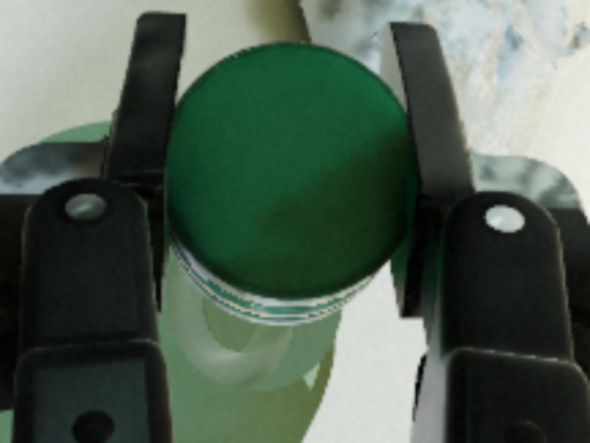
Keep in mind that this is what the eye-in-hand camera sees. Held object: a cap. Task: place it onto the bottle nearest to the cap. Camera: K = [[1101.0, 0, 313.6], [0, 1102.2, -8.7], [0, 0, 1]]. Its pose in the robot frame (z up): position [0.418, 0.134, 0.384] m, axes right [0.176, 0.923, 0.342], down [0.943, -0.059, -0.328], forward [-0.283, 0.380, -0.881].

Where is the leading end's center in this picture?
(280, 207)
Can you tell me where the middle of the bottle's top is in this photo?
(257, 293)
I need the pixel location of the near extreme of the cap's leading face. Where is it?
(173, 253)
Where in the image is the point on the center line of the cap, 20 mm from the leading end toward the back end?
(290, 169)
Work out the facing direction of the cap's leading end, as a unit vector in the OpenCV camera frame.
[-0.08, 0.40, 0.91]
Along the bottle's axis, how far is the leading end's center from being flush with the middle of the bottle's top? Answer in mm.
4 mm
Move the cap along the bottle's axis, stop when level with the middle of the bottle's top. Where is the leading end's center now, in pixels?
(270, 212)
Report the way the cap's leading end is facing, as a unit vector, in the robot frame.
[0.11, 0.25, -0.96]
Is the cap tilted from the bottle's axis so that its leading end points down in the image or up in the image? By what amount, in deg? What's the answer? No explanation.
down, 9°
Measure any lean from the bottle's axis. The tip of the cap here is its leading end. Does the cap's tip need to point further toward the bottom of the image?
No
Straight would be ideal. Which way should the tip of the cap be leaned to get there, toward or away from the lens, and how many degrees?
Toward the lens, 13°
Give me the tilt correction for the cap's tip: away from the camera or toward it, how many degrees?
Toward the camera, 13°
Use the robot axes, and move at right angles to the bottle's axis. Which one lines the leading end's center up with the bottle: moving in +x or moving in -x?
+x
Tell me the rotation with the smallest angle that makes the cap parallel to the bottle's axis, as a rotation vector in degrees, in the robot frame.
[-14, 6, 0]
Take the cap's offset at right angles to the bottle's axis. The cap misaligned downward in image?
No
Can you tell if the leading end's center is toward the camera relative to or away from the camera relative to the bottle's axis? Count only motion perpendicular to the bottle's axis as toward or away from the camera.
away
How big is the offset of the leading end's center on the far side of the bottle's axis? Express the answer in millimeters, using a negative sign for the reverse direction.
6
